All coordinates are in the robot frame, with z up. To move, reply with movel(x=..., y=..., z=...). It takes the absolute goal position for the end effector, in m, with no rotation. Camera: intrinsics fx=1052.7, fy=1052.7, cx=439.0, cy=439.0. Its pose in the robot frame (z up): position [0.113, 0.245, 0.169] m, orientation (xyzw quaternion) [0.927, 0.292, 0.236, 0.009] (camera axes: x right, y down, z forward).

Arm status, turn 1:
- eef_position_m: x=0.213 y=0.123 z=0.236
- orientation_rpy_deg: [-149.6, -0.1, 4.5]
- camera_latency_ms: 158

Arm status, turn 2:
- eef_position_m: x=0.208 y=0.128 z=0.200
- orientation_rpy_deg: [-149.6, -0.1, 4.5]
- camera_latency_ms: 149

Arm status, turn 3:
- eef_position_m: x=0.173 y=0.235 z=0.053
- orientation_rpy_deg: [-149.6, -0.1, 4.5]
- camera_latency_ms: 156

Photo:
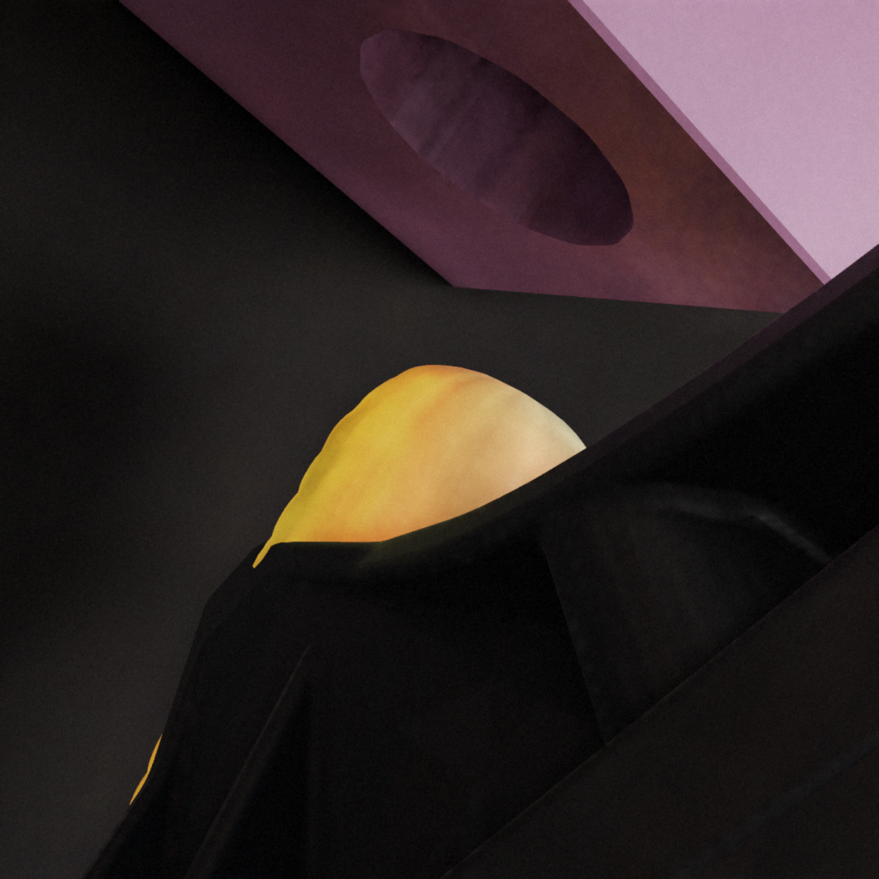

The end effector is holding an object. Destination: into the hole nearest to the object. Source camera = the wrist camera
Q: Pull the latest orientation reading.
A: [-149.6, -0.1, 4.5]

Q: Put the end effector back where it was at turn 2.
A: movel(x=0.208, y=0.128, z=0.200)

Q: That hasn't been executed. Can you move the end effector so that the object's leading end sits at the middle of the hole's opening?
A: movel(x=0.155, y=0.257, z=0.047)
